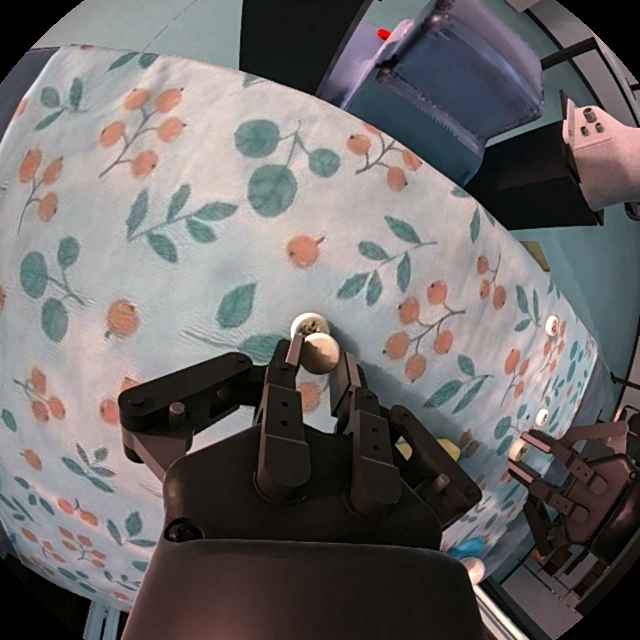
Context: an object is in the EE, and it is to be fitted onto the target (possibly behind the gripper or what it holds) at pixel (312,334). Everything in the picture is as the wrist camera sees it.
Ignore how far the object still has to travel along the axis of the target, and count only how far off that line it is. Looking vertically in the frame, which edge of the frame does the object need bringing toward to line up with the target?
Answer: The top edge
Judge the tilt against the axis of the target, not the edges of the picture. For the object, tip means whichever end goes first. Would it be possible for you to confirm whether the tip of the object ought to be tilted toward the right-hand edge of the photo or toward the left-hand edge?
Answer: It ought to be tilted toward the left-hand edge.
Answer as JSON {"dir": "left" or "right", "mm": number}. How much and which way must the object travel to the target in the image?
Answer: {"dir": "left", "mm": 2.9}
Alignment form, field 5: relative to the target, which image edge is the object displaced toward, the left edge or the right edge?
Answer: Right edge
